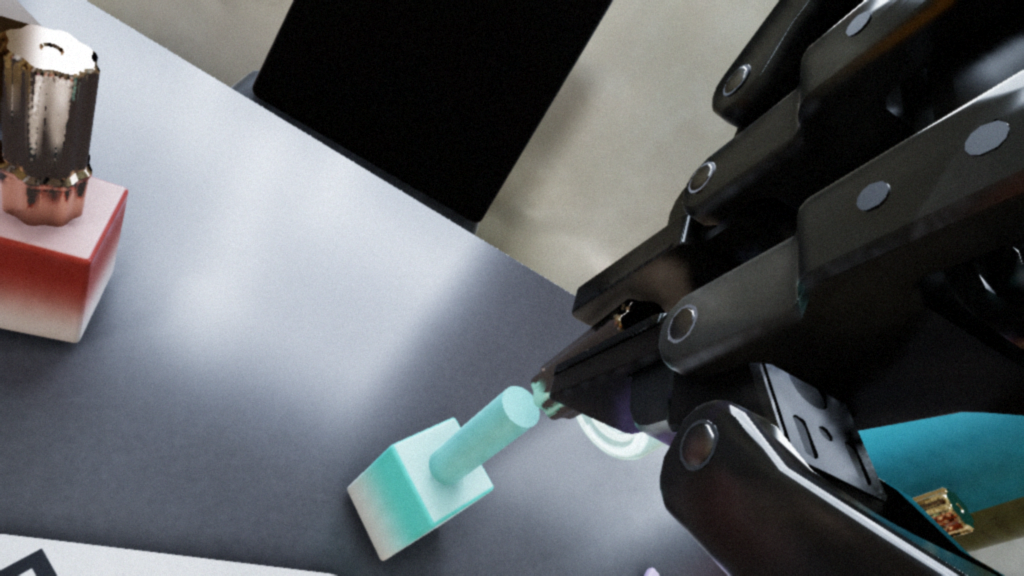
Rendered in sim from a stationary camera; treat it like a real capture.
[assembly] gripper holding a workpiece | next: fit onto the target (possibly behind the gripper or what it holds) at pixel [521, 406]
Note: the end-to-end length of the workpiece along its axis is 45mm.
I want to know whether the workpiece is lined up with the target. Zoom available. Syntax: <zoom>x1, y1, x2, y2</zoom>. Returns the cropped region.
<zoom>460, 340, 600, 480</zoom>
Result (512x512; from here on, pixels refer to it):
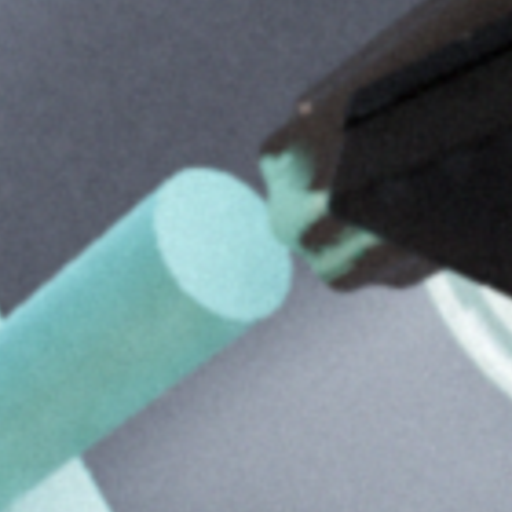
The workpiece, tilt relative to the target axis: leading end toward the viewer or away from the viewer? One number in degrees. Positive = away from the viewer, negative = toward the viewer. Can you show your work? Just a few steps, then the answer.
If it were straight, the workpiece would be seen about 49° from end-on
It's seen about 28° from end-on
Its back end leans 49 - 28 = 21° toward the viewer, so its leading end points away from the viewer
Answer: +21
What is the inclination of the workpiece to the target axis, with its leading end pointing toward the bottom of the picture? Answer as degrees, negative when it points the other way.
-2
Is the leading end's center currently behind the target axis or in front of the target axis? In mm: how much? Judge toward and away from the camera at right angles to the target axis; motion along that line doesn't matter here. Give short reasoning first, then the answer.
Leading end at (358,187), target at (223,242)
Gap along the axis ≈ 8.2 mm
Pushed straight on, it lands at (291,239)
Its miss has a component of 55.9 px away from the viewer
Scale that way ≈ 9.6 px/mm
Offset = 55.9 / 9.6 = 5.8 mm
Answer: behind, 5.8 mm
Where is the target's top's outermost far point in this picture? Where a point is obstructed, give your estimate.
(269,207)
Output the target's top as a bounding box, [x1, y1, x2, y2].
[154, 168, 290, 320]
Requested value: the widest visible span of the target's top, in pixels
167 px
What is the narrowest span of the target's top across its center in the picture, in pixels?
116 px
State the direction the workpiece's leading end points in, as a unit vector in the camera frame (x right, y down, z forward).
[-0.33, 0.41, 0.85]
